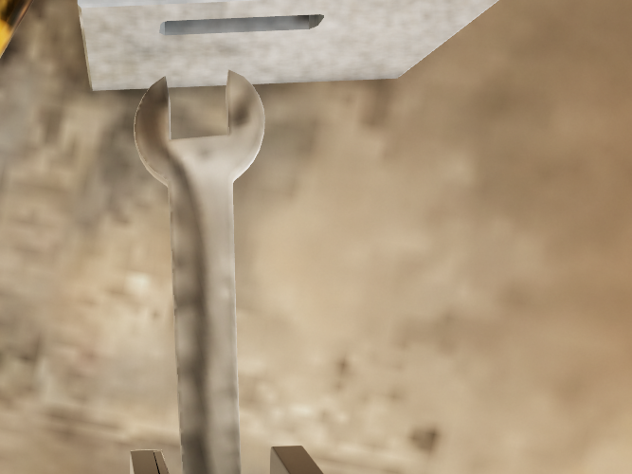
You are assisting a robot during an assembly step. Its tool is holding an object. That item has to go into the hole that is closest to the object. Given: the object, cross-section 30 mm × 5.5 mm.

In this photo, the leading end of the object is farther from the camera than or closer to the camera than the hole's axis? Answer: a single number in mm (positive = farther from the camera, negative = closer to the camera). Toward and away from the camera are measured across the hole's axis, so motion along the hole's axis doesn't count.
18.0
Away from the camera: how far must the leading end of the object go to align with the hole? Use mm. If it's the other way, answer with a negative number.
-18.0
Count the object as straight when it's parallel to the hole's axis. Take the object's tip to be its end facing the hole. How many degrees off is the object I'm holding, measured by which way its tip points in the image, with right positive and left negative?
-2°
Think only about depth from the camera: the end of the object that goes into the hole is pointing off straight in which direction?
Away from the camera
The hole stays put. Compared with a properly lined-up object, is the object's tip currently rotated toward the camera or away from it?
The tip is rotated 10° away from the camera.
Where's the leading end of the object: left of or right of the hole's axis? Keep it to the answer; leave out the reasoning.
left
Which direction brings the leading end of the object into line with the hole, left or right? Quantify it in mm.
9.7 mm right
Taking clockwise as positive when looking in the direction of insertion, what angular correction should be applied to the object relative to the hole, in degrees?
7°
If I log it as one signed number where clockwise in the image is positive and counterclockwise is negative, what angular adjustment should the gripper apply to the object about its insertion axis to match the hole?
7°
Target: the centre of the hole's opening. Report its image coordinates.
(240, 25)
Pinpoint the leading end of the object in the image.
(196, 75)
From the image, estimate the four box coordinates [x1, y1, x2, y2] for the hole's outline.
[159, 14, 322, 34]
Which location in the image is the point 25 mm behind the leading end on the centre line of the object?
(202, 179)
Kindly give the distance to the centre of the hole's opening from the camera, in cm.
17.5 cm
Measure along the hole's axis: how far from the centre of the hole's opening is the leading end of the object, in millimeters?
4.9 mm
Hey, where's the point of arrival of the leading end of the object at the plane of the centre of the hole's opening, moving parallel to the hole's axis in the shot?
(196, 54)
